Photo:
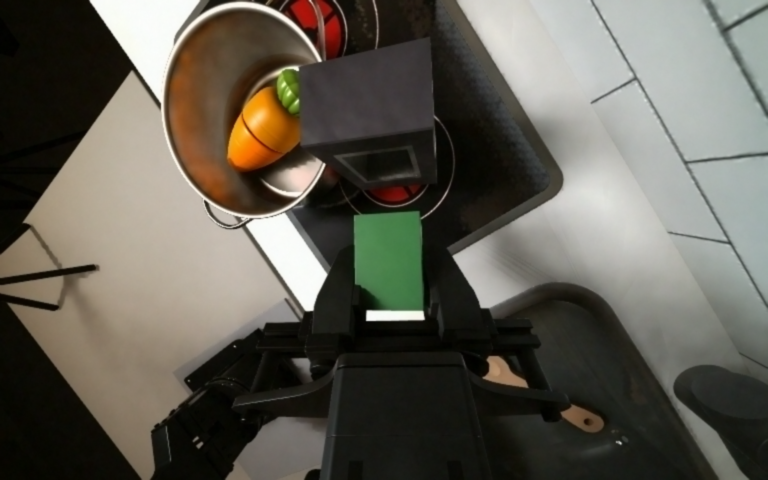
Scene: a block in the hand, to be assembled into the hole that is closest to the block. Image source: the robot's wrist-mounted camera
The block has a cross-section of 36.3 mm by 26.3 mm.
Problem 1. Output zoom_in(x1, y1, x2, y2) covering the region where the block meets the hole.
zoom_in(260, 100, 540, 380)
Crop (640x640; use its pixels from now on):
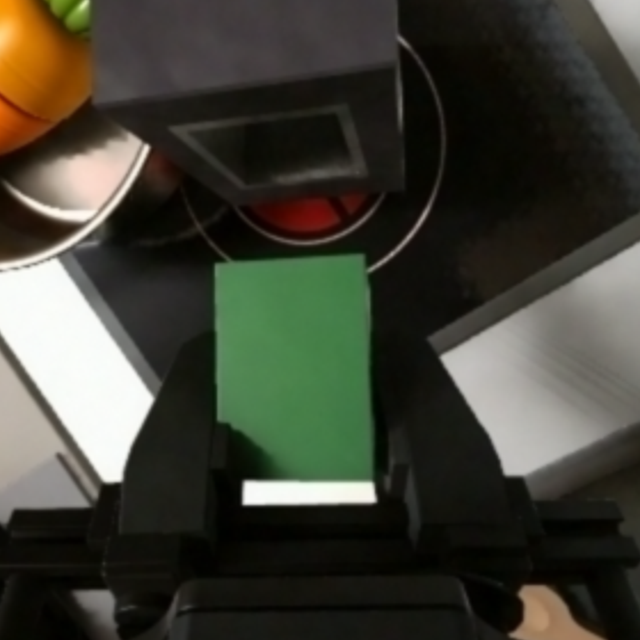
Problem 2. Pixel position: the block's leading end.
[302, 276]
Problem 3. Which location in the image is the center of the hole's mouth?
[283, 155]
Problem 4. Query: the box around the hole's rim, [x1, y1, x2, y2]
[185, 112, 357, 185]
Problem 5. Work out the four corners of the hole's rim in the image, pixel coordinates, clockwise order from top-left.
[185, 131], [336, 112], [357, 174], [246, 185]
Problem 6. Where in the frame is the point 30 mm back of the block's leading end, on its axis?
[307, 425]
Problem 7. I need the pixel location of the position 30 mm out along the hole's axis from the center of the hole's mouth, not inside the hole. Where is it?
[288, 299]
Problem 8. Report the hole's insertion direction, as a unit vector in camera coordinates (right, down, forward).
[-0.04, -1.00, 0.03]
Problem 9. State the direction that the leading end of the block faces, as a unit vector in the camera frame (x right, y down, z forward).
[-0.02, -0.99, 0.11]
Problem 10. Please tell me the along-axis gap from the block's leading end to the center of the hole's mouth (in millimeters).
25 mm
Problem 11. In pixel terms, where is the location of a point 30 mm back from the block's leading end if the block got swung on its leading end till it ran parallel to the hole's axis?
[308, 424]
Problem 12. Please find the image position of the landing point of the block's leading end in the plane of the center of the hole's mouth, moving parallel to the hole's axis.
[298, 154]
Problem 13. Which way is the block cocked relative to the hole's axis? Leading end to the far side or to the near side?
far side
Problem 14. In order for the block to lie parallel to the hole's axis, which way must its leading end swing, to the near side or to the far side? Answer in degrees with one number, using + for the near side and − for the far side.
5
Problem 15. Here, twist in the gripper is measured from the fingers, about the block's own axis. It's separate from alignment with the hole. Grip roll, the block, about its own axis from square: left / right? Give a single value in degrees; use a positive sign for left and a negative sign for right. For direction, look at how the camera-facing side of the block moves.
8
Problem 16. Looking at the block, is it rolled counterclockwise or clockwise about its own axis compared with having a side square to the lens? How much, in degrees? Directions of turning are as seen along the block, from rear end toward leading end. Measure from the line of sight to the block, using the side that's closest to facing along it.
counterclockwise, 8°
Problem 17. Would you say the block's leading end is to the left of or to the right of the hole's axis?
right
